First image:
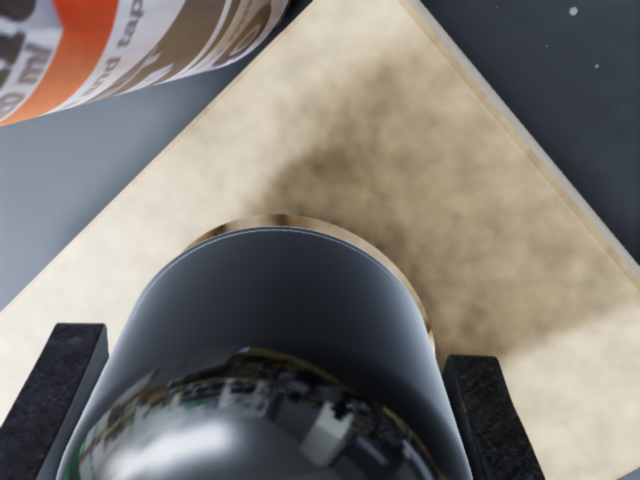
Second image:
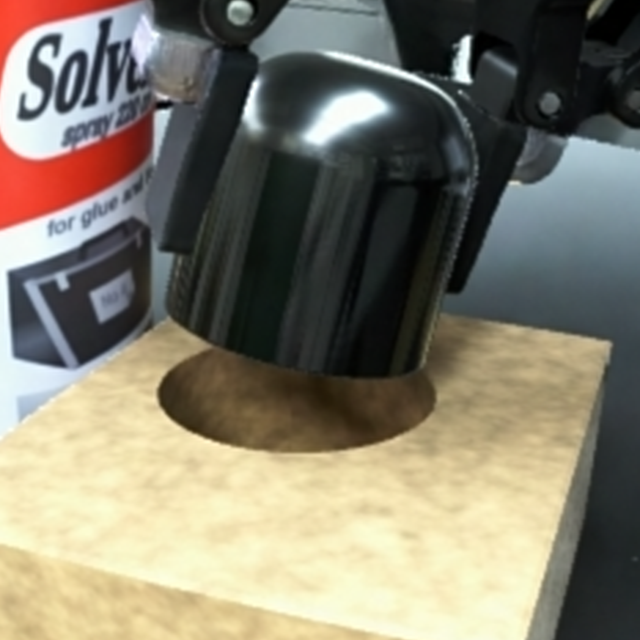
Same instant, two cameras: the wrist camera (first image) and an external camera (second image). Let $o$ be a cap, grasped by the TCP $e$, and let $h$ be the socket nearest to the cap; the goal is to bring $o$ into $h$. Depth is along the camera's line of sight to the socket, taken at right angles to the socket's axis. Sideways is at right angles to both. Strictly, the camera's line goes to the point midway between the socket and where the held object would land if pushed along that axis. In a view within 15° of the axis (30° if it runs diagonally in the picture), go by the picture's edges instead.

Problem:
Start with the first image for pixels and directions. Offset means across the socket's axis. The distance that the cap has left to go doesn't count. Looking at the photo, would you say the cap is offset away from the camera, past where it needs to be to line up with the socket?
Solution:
No
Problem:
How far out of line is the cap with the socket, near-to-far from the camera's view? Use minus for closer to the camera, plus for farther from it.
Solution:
-3 mm
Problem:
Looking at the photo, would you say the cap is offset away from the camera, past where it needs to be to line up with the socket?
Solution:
No
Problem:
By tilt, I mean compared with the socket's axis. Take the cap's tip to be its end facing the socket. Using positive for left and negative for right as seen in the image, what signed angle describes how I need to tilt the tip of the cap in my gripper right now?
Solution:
-12°
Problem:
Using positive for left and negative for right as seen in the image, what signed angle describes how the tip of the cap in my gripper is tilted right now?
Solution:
12°
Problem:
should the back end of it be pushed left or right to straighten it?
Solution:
left
